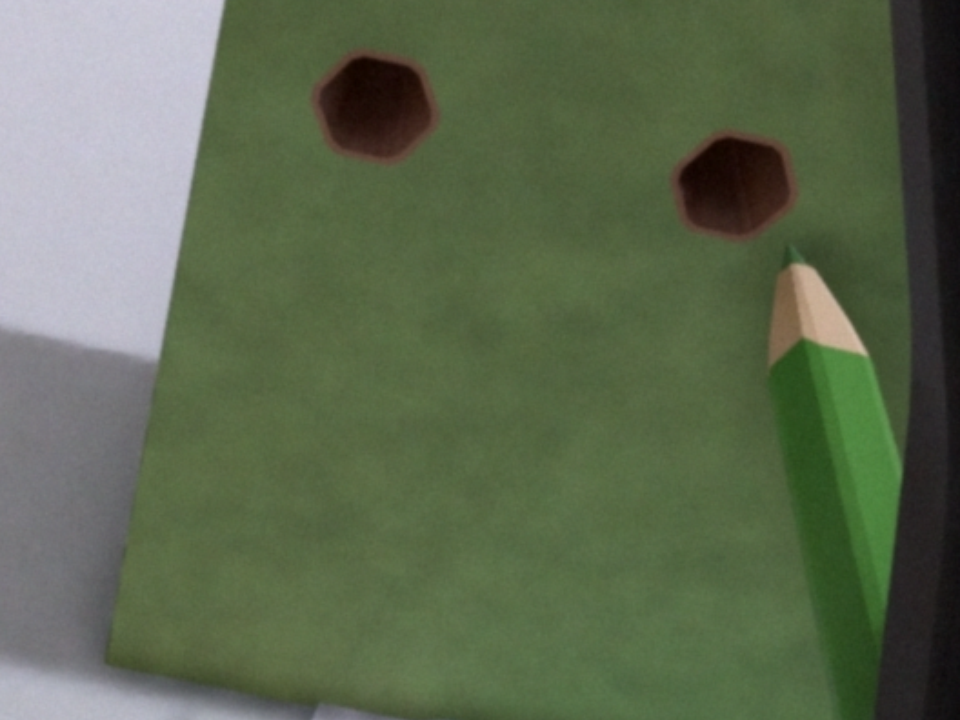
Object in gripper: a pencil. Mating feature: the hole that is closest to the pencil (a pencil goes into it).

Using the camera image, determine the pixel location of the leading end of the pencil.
(788, 247)

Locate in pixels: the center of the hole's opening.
(734, 186)

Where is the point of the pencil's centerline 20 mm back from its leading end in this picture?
(822, 386)

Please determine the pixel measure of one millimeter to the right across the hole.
12.8

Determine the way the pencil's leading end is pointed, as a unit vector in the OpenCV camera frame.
[0.08, -0.53, 0.85]

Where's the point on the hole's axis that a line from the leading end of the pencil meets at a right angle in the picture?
(736, 199)

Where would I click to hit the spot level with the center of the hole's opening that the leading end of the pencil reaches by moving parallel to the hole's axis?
(786, 234)

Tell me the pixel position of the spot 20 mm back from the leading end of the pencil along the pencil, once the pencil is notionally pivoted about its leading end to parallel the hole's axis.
(822, 391)

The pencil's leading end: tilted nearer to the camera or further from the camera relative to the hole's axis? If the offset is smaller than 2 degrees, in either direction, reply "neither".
neither

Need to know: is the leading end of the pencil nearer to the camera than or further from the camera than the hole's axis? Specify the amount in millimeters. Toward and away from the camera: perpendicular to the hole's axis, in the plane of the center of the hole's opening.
further, 5.4 mm
